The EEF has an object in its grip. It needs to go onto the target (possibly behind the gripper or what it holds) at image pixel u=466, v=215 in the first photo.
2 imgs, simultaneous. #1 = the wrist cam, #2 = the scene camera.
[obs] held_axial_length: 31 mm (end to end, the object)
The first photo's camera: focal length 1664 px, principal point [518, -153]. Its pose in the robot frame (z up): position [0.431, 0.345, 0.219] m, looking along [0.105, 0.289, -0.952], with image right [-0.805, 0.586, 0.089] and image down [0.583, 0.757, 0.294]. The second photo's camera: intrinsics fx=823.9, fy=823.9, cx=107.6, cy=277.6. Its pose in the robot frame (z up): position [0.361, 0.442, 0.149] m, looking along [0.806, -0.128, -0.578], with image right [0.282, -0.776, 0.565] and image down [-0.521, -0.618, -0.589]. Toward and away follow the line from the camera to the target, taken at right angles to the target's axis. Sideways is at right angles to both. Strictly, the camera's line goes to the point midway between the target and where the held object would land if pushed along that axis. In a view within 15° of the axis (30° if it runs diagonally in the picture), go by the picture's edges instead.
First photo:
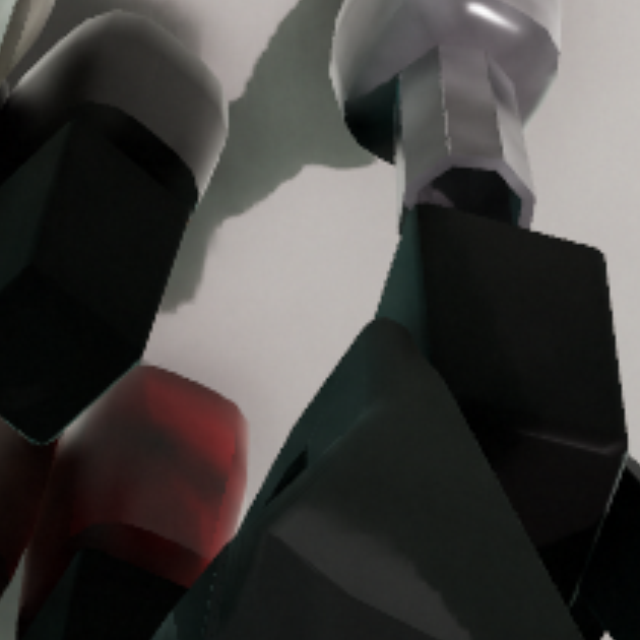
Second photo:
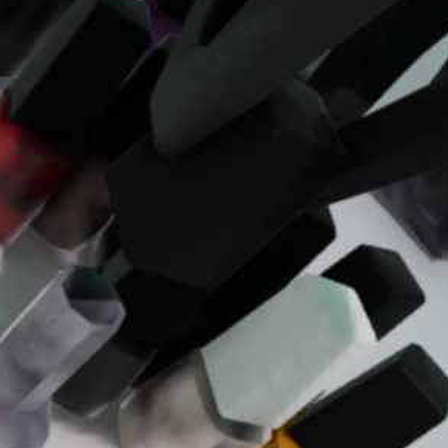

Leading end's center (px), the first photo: [481, 316]
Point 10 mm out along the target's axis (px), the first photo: [472, 265]
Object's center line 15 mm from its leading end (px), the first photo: [490, 401]
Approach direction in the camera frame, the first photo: [-0.09, -0.29, 0.95]
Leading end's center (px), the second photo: [159, 230]
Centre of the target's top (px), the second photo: [91, 297]
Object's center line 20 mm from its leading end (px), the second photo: [246, 155]
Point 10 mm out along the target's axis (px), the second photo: [123, 264]
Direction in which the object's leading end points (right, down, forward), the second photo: [-0.61, 0.52, 0.59]
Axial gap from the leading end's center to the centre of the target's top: 20.0 mm
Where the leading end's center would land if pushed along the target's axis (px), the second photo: [91, 300]
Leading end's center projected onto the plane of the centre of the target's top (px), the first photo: [468, 211]

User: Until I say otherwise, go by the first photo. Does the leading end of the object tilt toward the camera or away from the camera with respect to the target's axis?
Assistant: Away

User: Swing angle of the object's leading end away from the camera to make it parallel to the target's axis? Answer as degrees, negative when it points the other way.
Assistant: -5

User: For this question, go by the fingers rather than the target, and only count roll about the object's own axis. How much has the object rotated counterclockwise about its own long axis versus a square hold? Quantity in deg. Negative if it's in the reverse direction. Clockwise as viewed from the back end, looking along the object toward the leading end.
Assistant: 15
